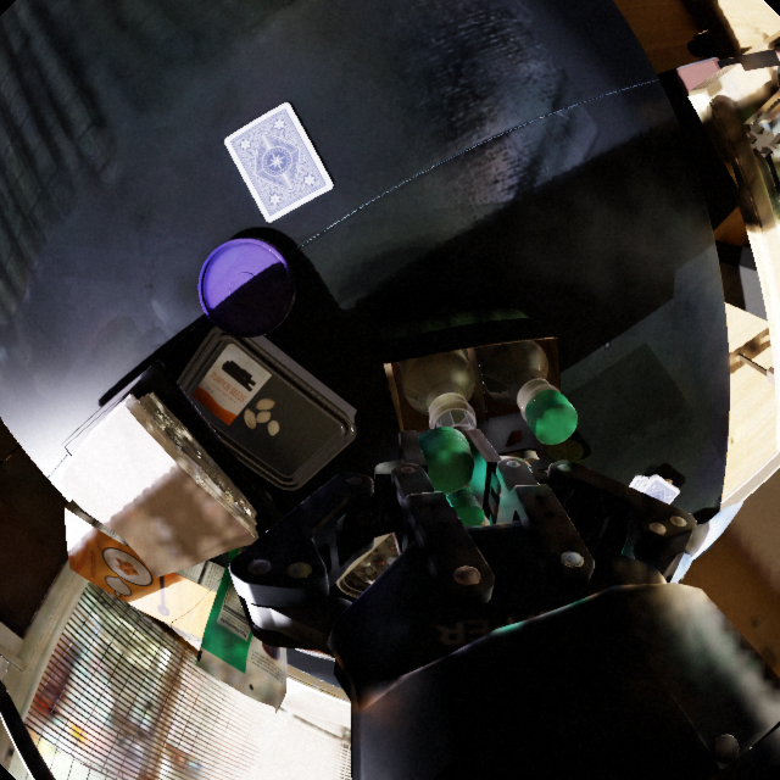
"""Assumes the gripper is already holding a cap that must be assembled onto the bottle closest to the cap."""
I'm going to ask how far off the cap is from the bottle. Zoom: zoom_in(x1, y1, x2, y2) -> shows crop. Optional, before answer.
zoom_in(350, 380, 480, 510)
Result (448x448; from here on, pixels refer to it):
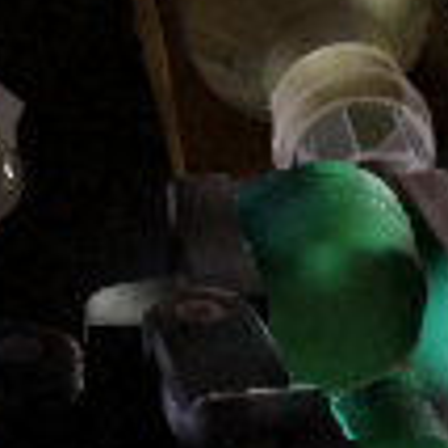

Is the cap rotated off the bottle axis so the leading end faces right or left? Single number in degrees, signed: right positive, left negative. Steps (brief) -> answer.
Leading end at (311, 238)
10 mm back along its center line: (324, 286)
If it were straight, that would be at (322, 284)
The difference has a component of 1.2 px right
At about 7.86 px/mm, that's 1.2 / 7.86 = 0.2 mm
Its back end leans asin(0.2 / 10) = 1° that way, so its leading end points left
Final answer: -1

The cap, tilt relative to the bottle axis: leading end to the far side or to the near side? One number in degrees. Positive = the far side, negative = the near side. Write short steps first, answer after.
If it were straight, the cap would be seen about 37° from end-on
It's seen about 39° from end-on
Its back end leans 39 - 37 = 2° to the far side, so its leading end points to the near side
Final answer: -2

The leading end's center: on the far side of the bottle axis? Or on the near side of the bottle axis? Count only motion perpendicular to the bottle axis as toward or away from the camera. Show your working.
Leading end at (311, 238), bottle at (376, 208)
Gap along the axis ≈ 13.8 mm
Pushed straight on, it lands at (296, 182)
Its miss has a component of 48.8 px to the near side
Scale that way ≈ 5.68 px/mm
Offset = 48.8 / 5.68 = 8.6 mm
Final answer: Near side
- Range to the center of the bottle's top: 18.8 cm
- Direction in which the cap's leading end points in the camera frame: [-0.06, -0.47, 0.88]
